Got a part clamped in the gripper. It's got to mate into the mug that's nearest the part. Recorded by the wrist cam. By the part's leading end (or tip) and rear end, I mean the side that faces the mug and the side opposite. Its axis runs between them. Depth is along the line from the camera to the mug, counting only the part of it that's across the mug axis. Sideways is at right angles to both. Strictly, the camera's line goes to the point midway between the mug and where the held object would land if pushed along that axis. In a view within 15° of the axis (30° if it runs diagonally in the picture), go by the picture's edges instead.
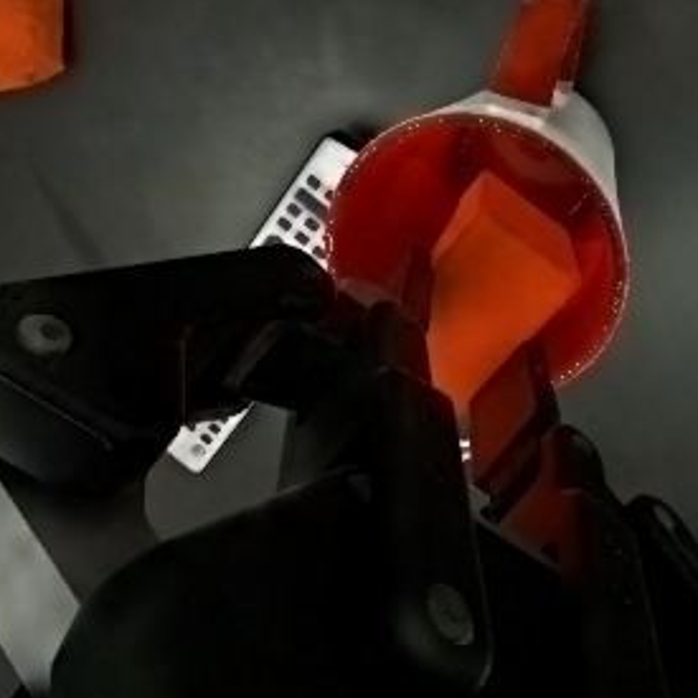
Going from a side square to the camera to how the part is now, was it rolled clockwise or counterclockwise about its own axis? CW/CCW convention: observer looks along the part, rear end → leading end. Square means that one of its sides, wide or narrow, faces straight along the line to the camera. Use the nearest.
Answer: clockwise
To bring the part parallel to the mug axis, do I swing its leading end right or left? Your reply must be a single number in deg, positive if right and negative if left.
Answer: +11.1
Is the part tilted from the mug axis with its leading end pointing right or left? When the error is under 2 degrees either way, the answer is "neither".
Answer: left
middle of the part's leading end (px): (457, 280)
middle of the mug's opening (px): (468, 265)
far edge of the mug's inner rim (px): (406, 371)
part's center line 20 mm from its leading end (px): (453, 318)
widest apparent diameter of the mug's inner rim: 290 px
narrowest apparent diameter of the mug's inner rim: 259 px
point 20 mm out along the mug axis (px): (449, 298)
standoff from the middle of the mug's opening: 10 mm
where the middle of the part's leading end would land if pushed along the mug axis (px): (466, 265)
